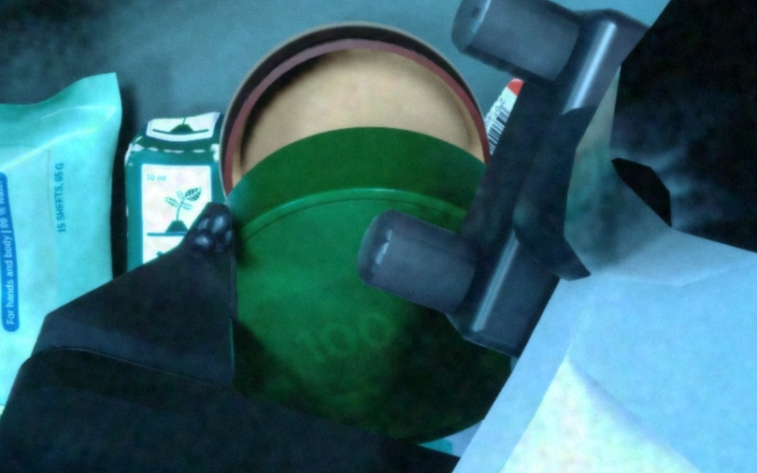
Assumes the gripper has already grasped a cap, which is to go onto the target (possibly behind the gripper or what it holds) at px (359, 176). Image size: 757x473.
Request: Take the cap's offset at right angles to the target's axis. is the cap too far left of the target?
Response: no
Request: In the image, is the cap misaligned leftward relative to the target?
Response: No
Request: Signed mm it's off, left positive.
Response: -2 mm
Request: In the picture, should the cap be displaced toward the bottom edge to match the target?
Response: No
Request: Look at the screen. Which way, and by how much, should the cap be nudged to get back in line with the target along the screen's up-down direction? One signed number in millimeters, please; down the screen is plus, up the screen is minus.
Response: -17 mm
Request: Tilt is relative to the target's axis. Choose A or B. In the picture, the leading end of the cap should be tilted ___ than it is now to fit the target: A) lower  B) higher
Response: A
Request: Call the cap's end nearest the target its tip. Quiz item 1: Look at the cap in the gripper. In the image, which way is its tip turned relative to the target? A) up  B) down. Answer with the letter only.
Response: A
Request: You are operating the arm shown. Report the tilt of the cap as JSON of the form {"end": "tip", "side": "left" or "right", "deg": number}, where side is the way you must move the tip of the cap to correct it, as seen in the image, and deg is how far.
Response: {"end": "tip", "side": "left", "deg": 4}
